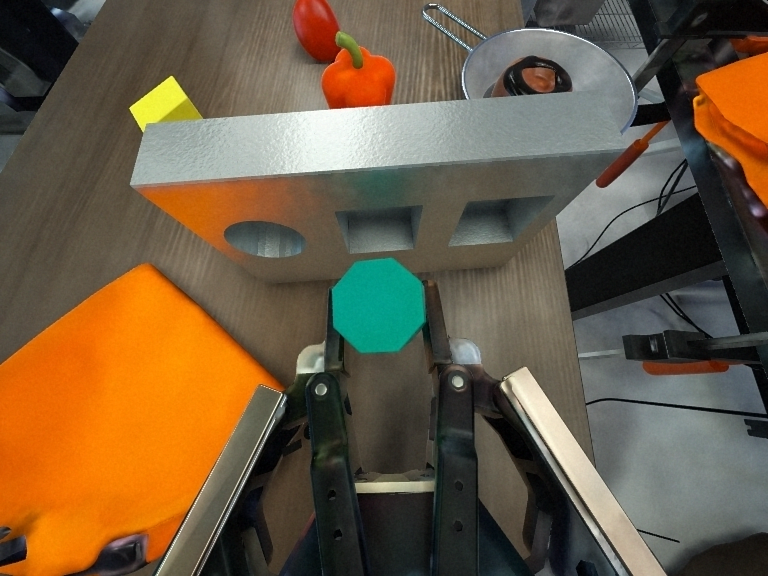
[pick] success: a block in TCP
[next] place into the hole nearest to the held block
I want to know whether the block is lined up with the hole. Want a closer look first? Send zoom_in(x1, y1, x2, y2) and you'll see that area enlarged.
zoom_in(220, 120, 480, 380)
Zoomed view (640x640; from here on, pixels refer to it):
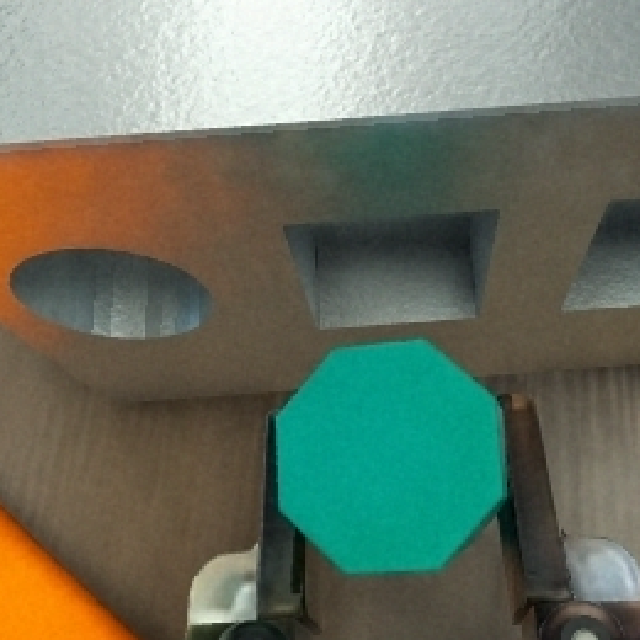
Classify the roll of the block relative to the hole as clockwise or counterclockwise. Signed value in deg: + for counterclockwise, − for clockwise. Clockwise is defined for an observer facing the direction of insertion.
+12
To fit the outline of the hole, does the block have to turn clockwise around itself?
yes
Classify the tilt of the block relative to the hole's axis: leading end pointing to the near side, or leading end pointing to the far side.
near side
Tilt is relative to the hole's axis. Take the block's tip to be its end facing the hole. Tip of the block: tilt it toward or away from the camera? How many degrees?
Away, 11°
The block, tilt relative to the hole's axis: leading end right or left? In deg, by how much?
right, 1°
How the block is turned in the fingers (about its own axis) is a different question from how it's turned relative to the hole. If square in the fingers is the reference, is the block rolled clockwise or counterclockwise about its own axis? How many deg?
counterclockwise, 12°
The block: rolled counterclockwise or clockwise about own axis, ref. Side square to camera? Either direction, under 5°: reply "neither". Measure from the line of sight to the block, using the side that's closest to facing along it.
counterclockwise
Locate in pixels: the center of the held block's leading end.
x=404, y=365
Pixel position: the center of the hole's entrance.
x=395, y=278
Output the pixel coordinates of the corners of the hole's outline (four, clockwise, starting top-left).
x=281, y=225, x=500, y=209, x=479, y=317, x=317, y=329
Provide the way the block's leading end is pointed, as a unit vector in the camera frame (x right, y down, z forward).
[-0.06, -0.99, 0.12]
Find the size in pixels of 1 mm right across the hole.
5.0
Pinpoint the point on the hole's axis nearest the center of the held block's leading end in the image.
x=401, y=364
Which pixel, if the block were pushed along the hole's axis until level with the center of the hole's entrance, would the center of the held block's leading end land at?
x=397, y=278
